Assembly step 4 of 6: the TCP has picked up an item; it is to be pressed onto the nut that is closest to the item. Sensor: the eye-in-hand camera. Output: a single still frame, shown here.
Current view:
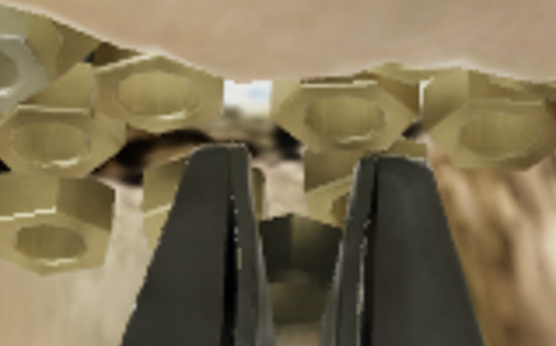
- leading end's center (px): (291, 248)
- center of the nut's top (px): (158, 97)
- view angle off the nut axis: 56.6°
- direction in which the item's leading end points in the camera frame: [0.05, -0.83, 0.55]
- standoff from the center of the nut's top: 8.6 mm
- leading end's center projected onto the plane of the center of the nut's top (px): (294, 126)

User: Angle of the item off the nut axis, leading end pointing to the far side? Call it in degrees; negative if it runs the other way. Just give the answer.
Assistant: -0.3

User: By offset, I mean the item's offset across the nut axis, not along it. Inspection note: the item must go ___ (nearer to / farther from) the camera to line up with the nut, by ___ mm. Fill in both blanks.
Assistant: Nearer to, 2.6 mm

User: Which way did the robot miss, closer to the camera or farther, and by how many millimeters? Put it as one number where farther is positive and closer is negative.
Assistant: +2.6 mm
